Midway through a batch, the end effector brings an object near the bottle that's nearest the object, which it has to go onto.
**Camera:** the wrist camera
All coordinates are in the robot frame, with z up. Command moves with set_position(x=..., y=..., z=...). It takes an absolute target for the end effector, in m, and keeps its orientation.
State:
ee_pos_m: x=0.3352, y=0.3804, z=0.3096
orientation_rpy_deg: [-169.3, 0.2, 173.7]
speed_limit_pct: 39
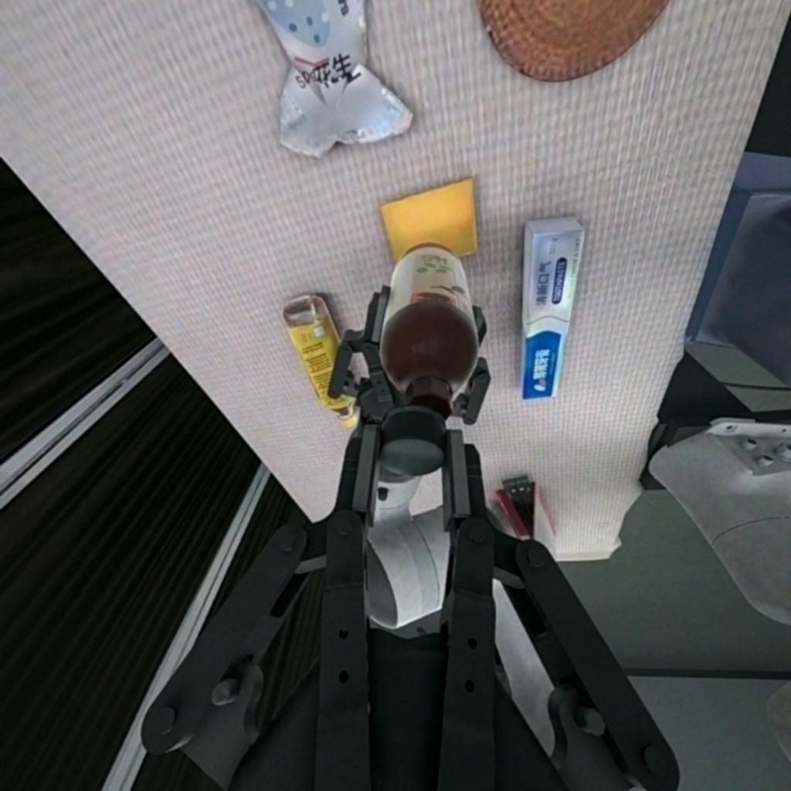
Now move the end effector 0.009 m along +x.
set_position(x=0.3442, y=0.3804, z=0.3096)
